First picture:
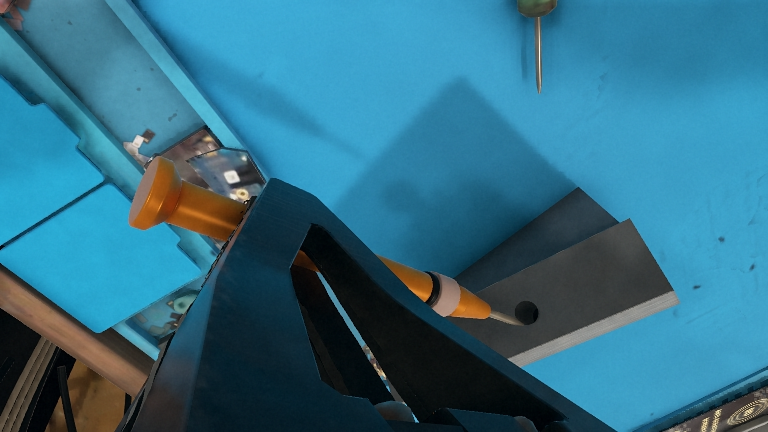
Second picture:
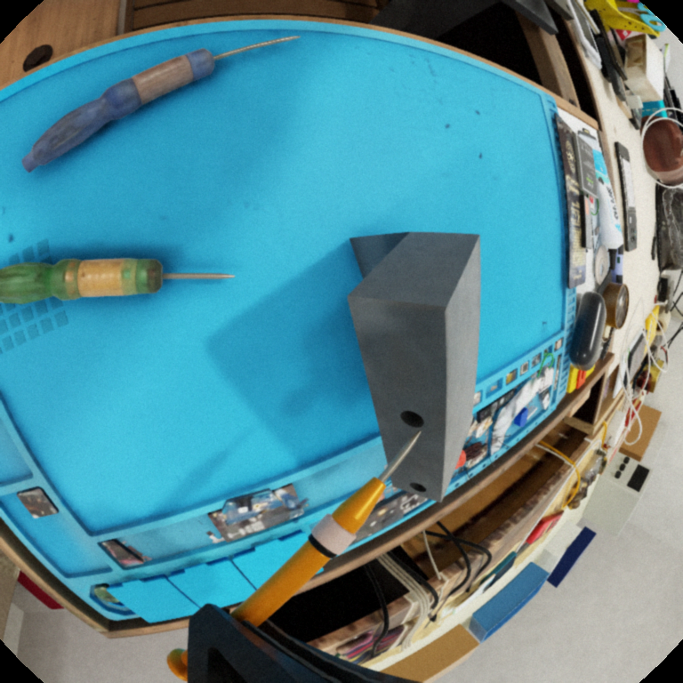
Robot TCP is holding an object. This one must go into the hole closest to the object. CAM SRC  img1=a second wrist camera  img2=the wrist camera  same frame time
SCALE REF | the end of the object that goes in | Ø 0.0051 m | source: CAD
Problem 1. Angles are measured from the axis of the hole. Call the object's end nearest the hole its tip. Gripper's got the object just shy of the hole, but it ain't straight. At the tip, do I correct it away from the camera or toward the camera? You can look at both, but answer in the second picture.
Away
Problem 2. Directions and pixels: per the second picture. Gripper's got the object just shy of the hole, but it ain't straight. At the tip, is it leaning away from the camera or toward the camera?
Toward
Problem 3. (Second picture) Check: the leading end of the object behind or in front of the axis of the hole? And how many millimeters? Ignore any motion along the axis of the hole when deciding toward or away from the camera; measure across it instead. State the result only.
Behind, 1.0 mm
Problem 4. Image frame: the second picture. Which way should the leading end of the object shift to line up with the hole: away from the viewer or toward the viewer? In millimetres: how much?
Toward, 1.0 mm
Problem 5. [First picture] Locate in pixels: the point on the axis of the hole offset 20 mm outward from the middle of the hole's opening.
(504, 308)
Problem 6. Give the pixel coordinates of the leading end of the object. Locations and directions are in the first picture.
(522, 324)
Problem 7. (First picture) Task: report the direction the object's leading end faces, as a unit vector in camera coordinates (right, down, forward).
[0.75, 0.34, 0.57]
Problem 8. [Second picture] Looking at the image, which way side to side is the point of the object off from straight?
Right
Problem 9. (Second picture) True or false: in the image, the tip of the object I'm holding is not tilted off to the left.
True
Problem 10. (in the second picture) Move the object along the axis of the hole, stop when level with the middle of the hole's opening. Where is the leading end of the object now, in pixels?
(422, 426)
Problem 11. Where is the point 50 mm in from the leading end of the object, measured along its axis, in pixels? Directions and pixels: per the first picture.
(401, 281)
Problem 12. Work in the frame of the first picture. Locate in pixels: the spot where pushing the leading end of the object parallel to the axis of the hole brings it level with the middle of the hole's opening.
(524, 324)
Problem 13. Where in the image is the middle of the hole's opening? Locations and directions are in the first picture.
(526, 312)
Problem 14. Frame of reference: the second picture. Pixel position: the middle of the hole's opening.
(412, 419)
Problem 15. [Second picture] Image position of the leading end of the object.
(420, 431)
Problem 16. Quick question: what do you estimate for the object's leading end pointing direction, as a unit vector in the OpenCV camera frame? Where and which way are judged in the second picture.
[0.65, -0.70, 0.31]
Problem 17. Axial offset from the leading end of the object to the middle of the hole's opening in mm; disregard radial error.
1.8 mm
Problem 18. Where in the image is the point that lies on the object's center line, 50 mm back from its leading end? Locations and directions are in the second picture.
(303, 565)
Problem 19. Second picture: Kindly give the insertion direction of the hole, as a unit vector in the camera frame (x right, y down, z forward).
[0.50, -0.61, 0.61]
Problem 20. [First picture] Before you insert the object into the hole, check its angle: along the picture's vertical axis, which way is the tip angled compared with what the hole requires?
Down
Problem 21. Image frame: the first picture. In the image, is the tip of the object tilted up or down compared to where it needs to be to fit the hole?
down
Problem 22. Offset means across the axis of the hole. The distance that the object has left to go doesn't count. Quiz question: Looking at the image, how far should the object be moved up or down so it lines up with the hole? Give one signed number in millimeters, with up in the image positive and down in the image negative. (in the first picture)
+3.7 mm
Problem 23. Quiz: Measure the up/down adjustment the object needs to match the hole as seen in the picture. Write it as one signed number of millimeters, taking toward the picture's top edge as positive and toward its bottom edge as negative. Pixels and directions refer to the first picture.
+3.7 mm
